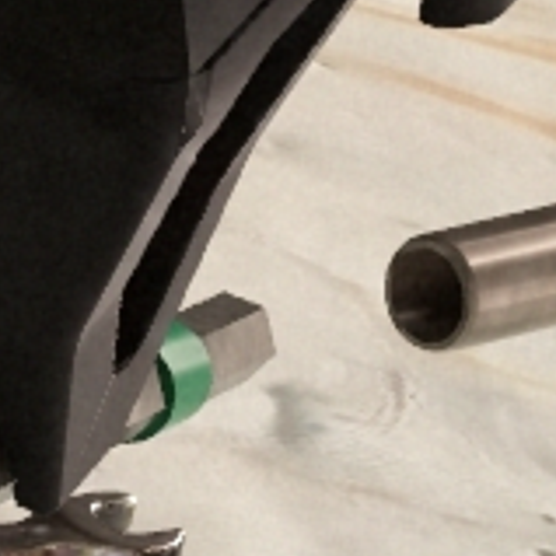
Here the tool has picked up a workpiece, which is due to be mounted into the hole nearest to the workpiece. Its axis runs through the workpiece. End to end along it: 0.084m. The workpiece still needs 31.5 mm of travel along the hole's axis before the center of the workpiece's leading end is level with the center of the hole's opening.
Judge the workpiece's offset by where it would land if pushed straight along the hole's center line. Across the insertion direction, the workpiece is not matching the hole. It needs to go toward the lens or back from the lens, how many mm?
Back from the lens, 3.0 mm.
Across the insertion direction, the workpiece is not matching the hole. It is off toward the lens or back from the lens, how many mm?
Toward the lens, 3.0 mm.
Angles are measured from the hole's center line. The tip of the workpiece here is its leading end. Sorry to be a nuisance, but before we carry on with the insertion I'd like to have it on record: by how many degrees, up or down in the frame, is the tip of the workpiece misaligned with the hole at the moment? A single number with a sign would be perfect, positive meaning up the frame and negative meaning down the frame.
+5°
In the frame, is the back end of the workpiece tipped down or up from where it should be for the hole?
down
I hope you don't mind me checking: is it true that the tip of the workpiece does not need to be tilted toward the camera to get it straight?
No
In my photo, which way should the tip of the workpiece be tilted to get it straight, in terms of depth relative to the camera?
Toward the camera
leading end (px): x=237, y=335
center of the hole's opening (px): x=426, y=295
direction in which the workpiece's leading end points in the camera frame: [0.37, -0.19, 0.91]
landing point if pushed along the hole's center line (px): x=447, y=284
